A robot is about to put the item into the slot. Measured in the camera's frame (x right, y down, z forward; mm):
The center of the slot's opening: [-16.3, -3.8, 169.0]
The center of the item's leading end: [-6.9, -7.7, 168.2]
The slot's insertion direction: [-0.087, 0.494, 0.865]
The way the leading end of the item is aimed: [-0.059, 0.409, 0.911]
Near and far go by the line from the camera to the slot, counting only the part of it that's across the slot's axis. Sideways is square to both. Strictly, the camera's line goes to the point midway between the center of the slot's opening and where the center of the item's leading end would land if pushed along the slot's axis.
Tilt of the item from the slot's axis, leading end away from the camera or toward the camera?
away
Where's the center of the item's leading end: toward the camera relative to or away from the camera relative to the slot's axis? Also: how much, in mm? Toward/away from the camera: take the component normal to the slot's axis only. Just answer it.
3.1 mm away
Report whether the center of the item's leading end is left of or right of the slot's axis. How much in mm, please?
9.1 mm right
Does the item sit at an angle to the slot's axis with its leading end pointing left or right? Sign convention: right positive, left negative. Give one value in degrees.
1
